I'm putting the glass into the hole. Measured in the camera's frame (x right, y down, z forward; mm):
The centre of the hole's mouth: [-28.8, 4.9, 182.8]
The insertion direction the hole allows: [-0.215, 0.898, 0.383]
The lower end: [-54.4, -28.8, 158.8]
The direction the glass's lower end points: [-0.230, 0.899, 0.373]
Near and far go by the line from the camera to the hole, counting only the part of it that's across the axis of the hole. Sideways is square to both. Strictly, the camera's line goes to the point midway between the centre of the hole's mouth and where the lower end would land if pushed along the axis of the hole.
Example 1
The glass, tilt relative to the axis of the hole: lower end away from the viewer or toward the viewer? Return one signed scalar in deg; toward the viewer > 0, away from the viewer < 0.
0.4
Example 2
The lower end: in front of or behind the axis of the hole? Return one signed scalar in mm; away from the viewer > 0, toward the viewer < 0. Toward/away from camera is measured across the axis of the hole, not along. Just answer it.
-2.9
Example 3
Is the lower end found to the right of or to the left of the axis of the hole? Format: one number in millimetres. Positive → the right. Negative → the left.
-34.8
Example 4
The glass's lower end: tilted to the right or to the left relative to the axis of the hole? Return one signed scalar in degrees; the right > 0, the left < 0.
-0.9
